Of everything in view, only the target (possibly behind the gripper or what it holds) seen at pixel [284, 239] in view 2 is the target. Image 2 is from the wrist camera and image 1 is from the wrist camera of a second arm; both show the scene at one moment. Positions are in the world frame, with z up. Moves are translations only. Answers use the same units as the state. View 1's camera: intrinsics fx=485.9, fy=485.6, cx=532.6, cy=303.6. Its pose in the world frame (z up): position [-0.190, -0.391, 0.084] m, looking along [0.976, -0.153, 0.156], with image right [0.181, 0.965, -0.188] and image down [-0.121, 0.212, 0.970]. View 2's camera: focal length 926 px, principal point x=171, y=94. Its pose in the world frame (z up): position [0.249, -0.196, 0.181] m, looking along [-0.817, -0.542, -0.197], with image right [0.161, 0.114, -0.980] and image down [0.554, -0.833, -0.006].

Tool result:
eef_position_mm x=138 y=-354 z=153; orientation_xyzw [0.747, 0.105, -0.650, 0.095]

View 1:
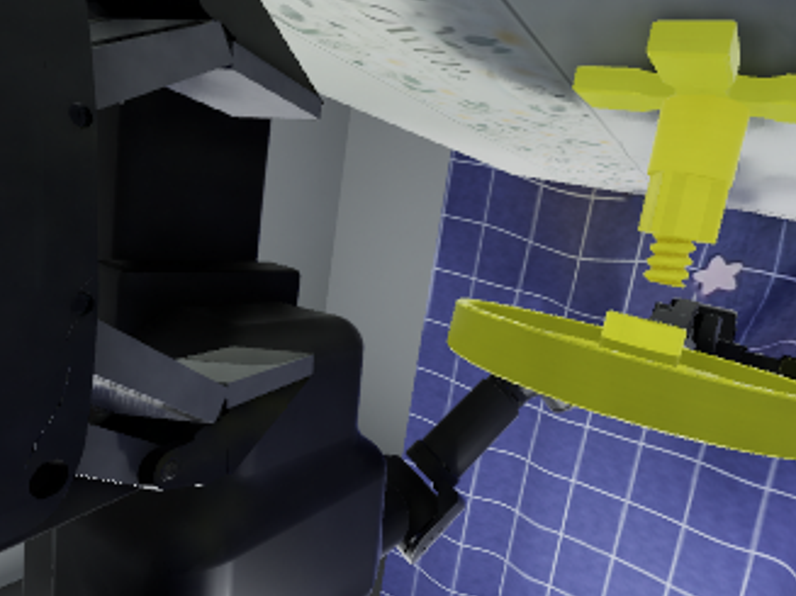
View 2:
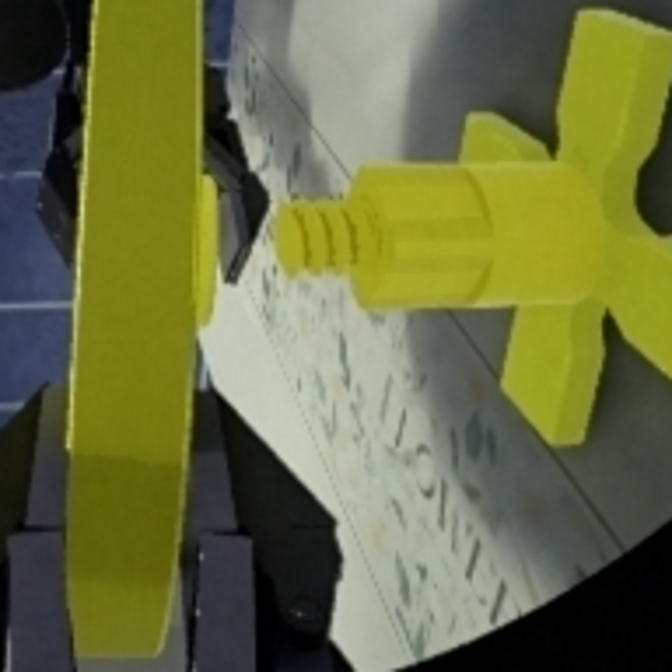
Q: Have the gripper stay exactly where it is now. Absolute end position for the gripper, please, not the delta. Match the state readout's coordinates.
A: x=138 y=-354 z=153
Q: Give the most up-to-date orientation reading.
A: [0.747, 0.105, -0.650, 0.095]
